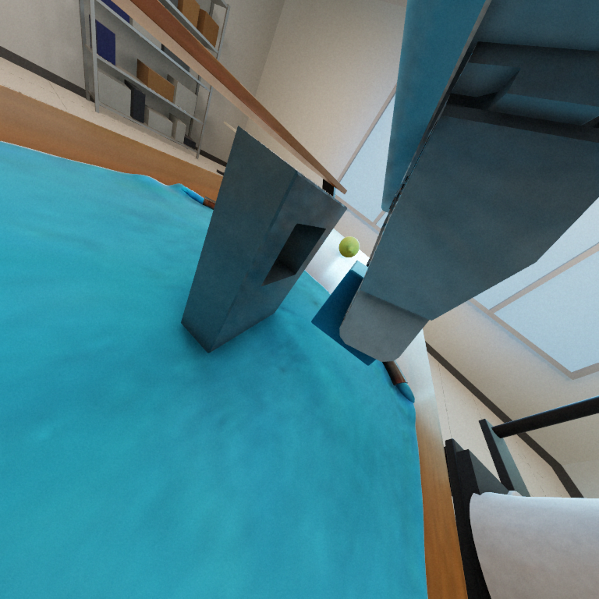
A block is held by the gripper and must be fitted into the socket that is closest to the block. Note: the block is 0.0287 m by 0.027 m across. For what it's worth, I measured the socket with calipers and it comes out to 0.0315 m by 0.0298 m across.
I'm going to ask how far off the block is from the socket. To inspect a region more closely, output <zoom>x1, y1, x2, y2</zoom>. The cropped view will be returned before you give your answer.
<zoom>230, 190, 380, 340</zoom>
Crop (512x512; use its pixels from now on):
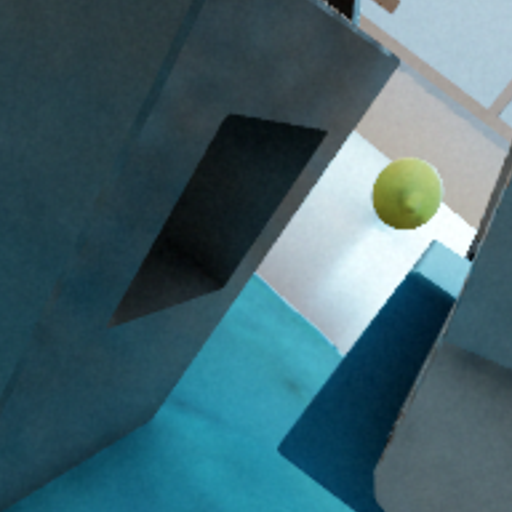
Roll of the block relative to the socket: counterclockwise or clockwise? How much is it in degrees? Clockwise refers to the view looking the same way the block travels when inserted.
2 deg clockwise
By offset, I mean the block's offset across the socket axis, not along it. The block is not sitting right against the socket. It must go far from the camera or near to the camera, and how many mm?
Near to the camera, by 2.3 mm.
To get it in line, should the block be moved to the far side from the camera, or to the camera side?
To the camera side, 2.3 mm.
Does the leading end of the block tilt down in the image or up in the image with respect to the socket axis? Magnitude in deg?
5 deg down
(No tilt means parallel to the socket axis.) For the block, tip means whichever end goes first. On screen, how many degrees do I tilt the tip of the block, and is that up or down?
5°, up
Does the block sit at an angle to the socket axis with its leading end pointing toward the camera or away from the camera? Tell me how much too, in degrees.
3 deg toward
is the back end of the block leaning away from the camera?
yes
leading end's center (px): [360, 335]
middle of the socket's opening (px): [224, 223]
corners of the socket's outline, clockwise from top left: [227, 112], [329, 131], [223, 288], [103, 330]
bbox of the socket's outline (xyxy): [103, 112, 329, 330]
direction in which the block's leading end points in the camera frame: [-0.79, -0.60, 0.12]
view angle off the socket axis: 71 deg
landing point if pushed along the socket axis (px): [231, 223]
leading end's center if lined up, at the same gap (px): [356, 338]
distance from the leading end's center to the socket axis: 2.4 mm
